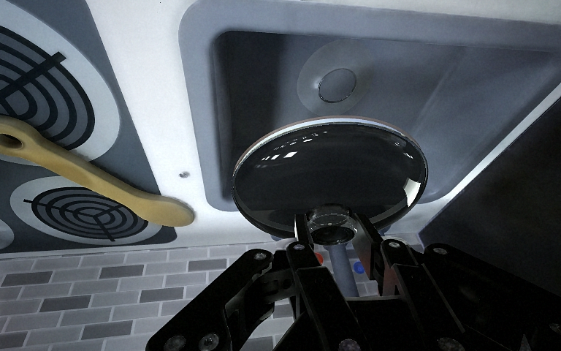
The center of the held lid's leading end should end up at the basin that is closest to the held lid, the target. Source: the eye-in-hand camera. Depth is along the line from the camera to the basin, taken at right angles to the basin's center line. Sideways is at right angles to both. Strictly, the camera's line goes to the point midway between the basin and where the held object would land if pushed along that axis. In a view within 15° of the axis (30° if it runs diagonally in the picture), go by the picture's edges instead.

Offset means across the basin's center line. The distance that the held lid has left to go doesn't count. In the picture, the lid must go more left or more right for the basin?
More right
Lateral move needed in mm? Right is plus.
37.0 mm
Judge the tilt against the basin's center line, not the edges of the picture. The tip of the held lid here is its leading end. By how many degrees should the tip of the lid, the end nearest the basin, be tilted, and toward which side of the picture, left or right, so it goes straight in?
7° to the left
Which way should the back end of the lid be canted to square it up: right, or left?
It should be canted right.
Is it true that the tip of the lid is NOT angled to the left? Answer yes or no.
yes
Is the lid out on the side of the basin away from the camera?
No
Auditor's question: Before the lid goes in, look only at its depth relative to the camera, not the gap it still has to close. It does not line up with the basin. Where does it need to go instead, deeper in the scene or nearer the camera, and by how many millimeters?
Deeper in the scene, 19.1 mm
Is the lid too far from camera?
No
